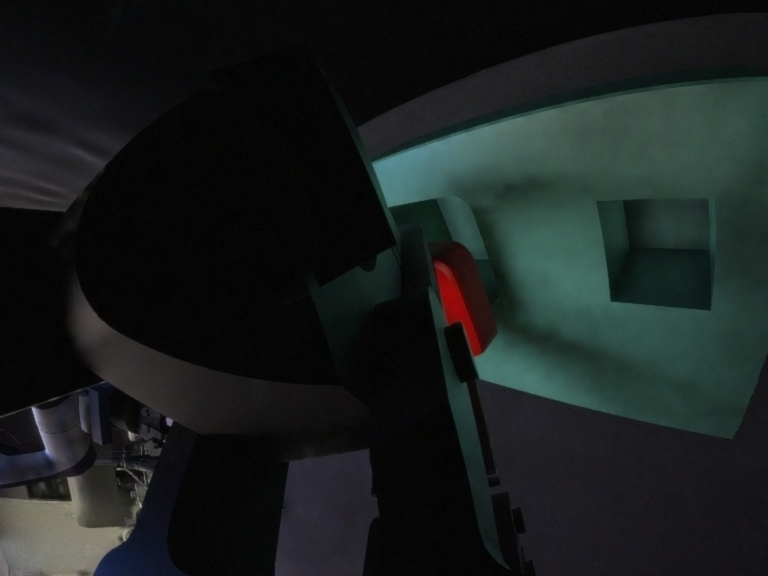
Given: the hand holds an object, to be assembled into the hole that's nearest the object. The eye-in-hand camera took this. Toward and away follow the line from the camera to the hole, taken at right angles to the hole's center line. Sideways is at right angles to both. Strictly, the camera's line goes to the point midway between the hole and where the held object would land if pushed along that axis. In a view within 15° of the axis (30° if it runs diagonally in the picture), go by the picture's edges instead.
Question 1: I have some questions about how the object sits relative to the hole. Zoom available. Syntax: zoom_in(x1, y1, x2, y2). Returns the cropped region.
zoom_in(260, 110, 560, 410)
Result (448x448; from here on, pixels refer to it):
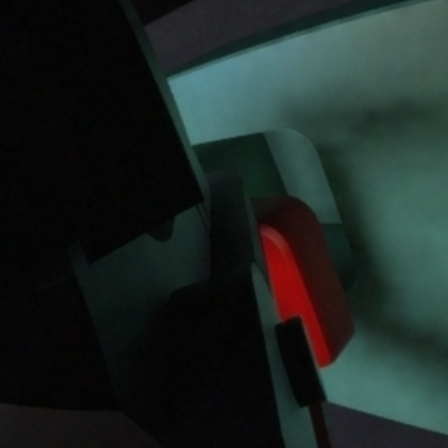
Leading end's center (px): x=273, y=267
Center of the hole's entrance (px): x=268, y=215
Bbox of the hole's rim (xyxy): [179, 124, 364, 293]
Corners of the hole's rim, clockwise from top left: x=179, y=147, x=306, y=124, x=364, y=293, x=240, y=278
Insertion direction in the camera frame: [0.67, -0.57, 0.48]
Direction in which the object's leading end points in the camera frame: [0.66, -0.56, 0.49]
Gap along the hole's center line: 9 mm
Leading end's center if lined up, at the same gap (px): x=236, y=243
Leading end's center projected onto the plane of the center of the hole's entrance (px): x=303, y=237
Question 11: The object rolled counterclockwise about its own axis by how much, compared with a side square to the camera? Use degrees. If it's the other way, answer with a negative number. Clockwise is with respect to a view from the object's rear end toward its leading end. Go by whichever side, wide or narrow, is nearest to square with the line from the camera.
-34
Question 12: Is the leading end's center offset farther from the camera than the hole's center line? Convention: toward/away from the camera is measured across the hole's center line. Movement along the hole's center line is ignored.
No
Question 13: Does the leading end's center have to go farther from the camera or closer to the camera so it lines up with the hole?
Farther
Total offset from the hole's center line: 7 mm
